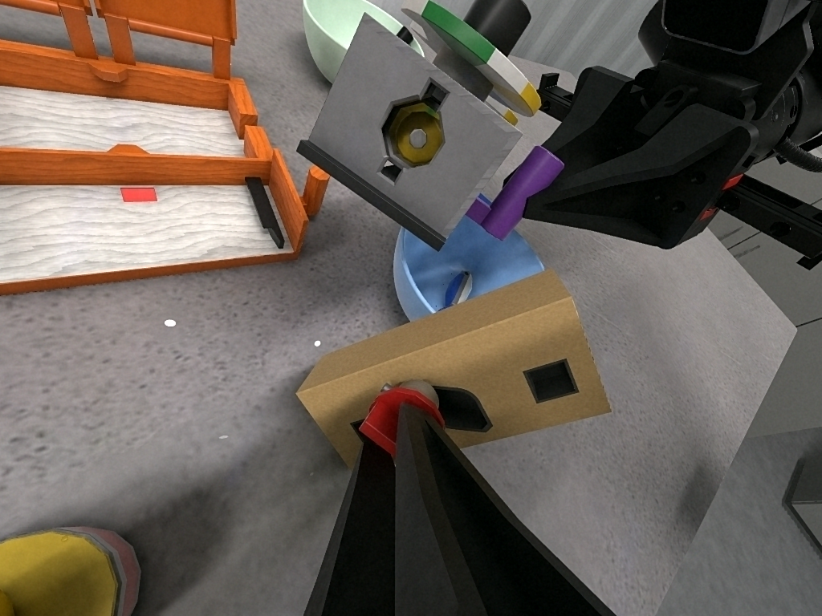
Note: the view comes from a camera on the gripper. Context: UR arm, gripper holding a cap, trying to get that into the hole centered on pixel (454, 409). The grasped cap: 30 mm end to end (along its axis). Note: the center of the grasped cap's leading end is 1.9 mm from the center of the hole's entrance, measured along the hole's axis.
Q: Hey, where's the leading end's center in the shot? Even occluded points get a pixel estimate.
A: x=419, y=395
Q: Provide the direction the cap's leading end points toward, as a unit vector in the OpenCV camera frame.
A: [0.29, -0.32, 0.90]
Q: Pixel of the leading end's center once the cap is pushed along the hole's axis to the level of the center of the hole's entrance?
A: x=420, y=392
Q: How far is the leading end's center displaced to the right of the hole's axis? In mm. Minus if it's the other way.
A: -14
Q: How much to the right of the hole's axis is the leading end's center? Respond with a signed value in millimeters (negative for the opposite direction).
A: -14
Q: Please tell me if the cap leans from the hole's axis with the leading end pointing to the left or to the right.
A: Right
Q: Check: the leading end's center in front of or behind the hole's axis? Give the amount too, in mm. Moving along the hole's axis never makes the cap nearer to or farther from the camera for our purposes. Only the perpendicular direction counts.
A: In front, 6 mm
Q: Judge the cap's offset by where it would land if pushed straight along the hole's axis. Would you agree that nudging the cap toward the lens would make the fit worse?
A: Yes
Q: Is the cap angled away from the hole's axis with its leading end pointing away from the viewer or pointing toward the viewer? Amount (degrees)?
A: Away, 5 degrees
